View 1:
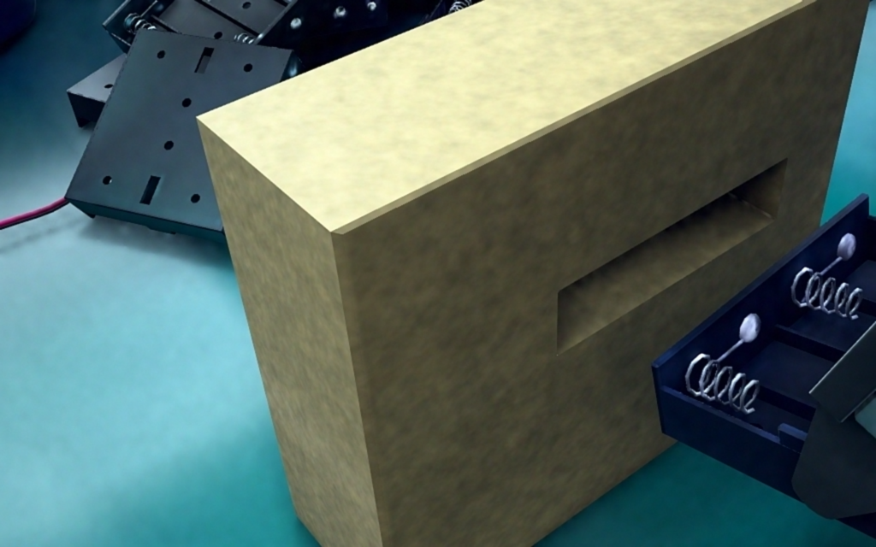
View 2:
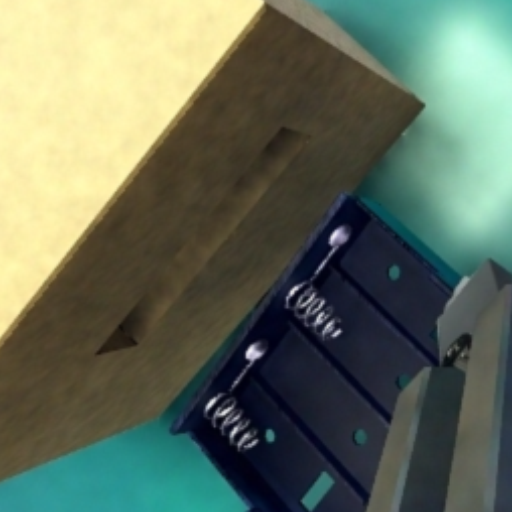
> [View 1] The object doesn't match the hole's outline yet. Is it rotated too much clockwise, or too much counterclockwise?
It's rotated too much counterclockwise.
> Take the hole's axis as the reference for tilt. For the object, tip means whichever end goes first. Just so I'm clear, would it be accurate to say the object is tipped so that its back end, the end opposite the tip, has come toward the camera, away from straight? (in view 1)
Yes
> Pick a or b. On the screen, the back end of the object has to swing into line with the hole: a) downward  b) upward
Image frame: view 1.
a
